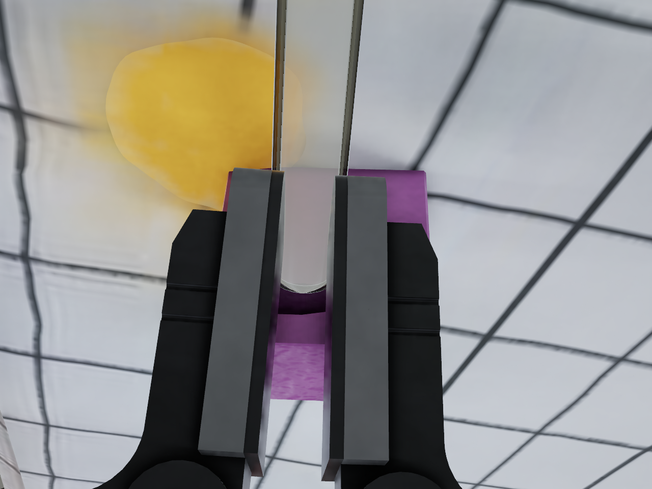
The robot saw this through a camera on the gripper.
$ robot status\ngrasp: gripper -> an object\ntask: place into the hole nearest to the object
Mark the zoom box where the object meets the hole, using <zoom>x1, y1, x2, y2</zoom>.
<zoom>190, 120, 430, 360</zoom>
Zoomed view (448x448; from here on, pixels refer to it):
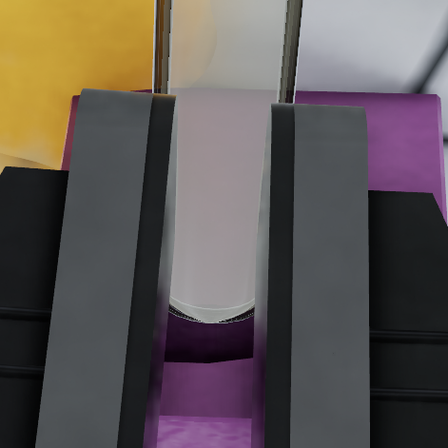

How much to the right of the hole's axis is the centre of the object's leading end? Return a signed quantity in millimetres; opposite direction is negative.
2.0

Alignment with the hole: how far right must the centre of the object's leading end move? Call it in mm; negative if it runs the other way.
-2.0

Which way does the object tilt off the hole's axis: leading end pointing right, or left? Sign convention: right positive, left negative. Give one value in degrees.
-3.8

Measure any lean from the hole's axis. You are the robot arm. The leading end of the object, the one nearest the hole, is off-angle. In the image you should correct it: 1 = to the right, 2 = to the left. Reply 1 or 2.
1

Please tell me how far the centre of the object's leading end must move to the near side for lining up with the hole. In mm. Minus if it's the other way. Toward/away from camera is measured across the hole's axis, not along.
-0.6

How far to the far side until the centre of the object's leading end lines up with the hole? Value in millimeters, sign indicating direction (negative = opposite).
0.6
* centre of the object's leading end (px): [209, 321]
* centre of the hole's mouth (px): [187, 332]
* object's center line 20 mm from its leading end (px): [218, 177]
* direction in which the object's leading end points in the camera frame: [-0.06, 0.62, 0.79]
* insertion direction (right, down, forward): [0.00, 0.62, 0.79]
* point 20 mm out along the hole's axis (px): [177, 193]
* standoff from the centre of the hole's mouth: 2.5 mm
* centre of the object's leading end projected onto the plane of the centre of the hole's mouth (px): [209, 336]
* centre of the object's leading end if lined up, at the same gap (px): [186, 317]
